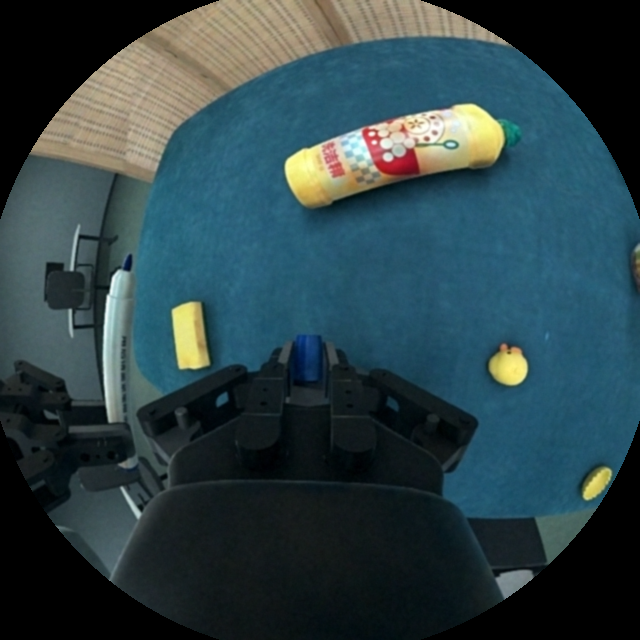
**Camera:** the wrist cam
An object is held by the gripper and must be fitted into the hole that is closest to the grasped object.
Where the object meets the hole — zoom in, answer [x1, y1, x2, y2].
[250, 310, 360, 420]
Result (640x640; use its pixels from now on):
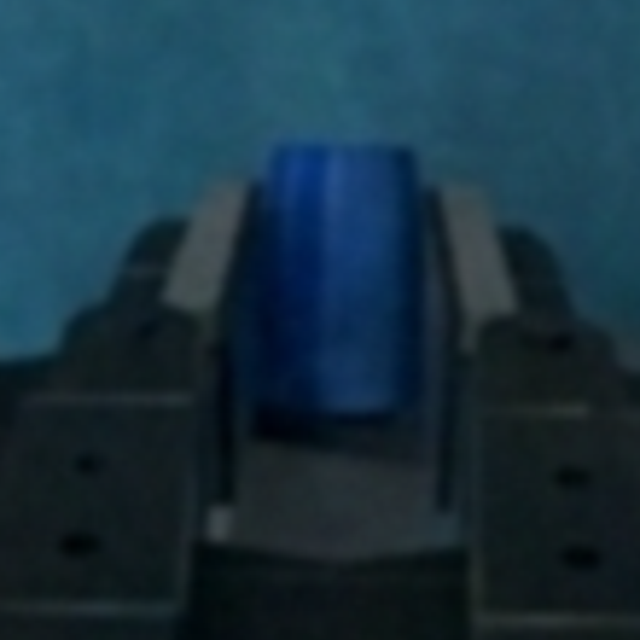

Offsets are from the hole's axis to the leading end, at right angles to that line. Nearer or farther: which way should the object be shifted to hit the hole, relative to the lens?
Farther

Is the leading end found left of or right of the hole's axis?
Right

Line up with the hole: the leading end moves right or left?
Left

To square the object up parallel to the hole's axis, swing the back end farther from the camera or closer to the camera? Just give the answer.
Closer

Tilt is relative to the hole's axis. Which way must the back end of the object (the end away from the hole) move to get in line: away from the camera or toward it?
Toward it

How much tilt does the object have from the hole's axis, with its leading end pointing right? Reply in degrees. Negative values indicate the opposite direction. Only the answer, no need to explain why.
13

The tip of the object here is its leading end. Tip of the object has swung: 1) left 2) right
2

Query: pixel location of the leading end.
(338, 398)

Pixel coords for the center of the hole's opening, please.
(330, 385)

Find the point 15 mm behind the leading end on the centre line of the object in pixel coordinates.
(340, 268)

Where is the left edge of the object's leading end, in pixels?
(254, 395)

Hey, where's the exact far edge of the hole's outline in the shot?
(337, 356)

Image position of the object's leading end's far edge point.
(345, 384)

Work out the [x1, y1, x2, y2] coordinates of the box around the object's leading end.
[254, 384, 422, 414]

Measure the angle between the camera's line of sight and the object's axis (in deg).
80

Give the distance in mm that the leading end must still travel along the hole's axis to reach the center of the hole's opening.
4.1 mm

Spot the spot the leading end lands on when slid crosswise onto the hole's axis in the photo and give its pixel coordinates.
(337, 356)

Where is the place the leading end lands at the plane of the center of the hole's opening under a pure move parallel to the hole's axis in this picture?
(330, 429)

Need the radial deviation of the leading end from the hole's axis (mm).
12.4

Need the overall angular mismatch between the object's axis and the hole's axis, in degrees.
19
